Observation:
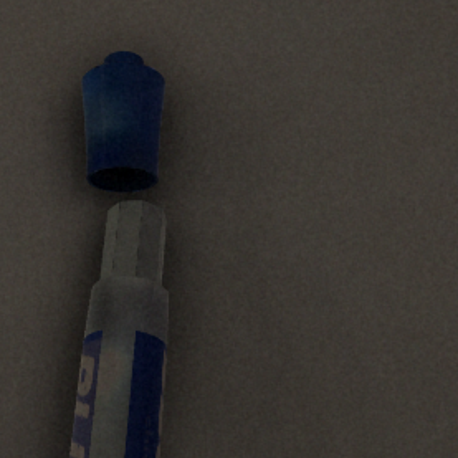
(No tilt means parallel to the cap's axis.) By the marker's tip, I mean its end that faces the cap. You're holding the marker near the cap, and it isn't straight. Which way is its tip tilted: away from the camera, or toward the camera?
away

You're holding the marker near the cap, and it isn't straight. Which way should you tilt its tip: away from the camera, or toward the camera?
toward

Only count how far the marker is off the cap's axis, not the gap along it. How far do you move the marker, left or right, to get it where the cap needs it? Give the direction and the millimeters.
3 mm left

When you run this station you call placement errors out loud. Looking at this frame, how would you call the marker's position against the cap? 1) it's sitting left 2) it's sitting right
2

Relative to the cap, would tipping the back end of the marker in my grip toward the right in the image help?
Yes

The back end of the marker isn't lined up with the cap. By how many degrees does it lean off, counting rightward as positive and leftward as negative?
-4°

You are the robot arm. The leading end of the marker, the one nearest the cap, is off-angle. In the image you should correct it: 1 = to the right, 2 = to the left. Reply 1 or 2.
2
